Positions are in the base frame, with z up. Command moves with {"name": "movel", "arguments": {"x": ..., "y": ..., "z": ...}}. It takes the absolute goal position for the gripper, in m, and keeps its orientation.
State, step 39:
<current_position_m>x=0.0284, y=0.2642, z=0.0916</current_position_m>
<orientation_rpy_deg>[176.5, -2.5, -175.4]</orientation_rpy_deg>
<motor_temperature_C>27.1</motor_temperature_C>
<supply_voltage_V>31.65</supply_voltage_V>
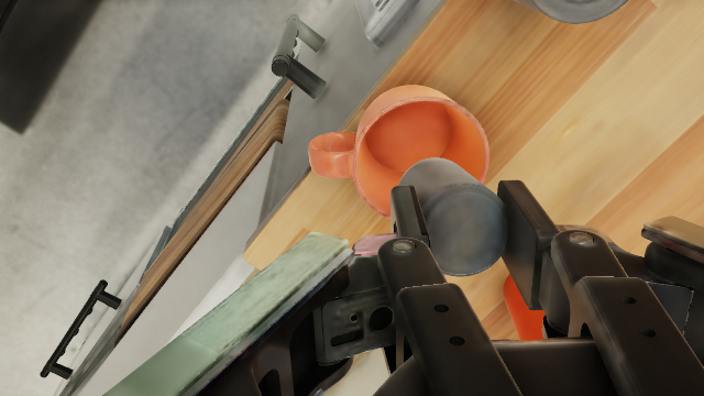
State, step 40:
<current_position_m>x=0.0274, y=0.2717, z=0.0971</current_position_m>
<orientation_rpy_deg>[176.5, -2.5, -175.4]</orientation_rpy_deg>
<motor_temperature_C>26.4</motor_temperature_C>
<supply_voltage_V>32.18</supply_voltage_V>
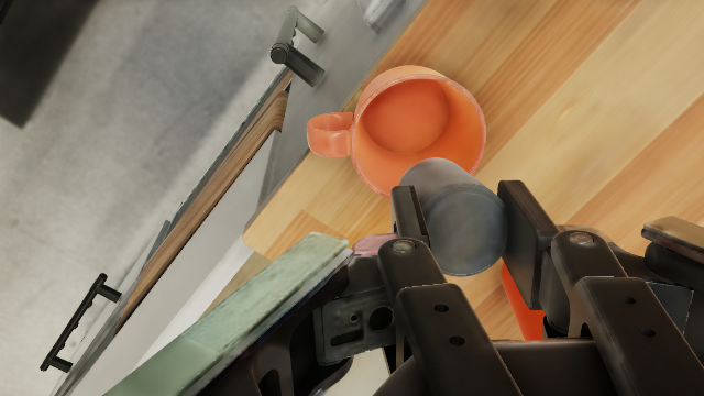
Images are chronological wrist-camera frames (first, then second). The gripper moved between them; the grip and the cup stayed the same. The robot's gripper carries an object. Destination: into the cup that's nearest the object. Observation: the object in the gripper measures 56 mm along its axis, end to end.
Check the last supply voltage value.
32.18 V

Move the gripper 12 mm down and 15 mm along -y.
{"name": "movel", "arguments": {"x": 0.0274, "y": 0.2567, "z": 0.0851}}

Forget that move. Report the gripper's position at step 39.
x=0.0284, y=0.2642, z=0.0916
